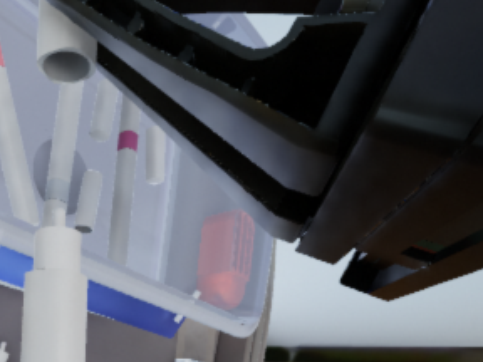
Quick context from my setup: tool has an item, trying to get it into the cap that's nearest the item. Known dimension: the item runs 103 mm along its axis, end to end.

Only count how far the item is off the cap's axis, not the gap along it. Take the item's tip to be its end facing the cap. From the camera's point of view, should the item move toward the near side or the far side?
Toward the far side.

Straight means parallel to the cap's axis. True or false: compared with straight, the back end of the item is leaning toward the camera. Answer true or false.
true
